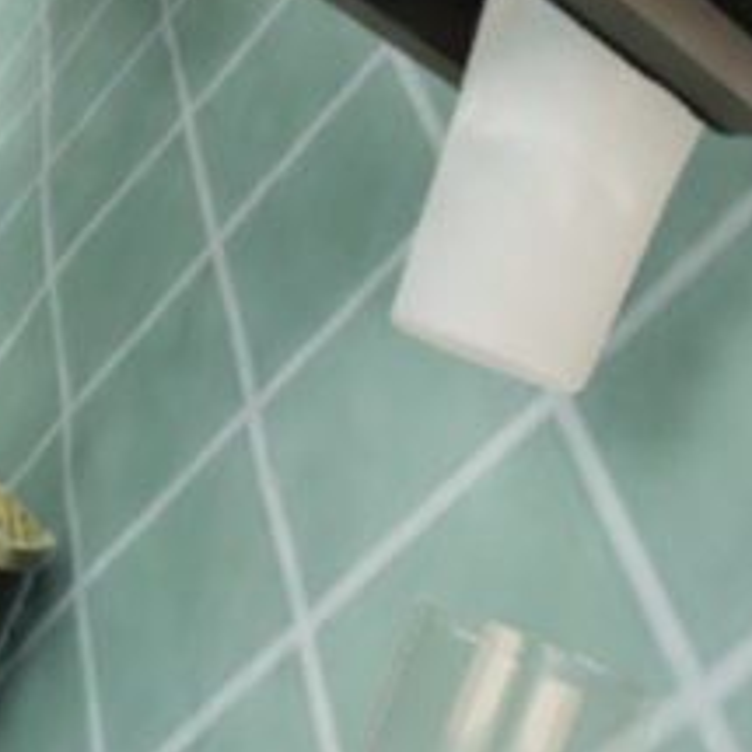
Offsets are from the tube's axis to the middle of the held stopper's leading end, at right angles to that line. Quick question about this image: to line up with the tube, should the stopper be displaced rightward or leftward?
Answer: It should be displaced rightward.

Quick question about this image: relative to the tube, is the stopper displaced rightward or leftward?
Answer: It's displaced leftward.
